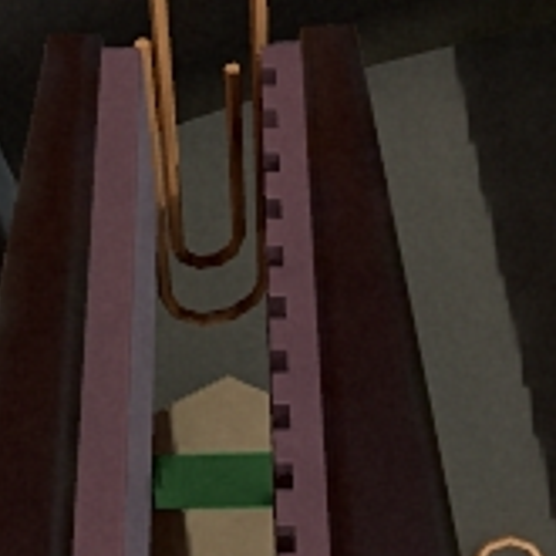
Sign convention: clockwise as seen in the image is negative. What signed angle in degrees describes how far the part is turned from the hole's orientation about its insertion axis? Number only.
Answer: 12

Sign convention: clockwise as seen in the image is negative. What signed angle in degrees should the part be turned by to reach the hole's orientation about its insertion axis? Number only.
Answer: -12

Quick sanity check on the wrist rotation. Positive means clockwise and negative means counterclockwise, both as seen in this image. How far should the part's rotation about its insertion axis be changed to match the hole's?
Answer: 12°

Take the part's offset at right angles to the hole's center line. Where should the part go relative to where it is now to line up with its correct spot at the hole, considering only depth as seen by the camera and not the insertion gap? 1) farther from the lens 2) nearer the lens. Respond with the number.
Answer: 2

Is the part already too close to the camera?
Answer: No

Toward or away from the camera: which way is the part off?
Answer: Away from the camera

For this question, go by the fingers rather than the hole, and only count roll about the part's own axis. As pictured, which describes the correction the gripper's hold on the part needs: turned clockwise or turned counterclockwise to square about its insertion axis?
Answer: It needs to be turned clockwise.

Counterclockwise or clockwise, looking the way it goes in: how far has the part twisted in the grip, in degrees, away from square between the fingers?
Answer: counterclockwise, 12 degrees

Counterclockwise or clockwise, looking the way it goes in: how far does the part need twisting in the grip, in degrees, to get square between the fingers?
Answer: clockwise, 12 degrees
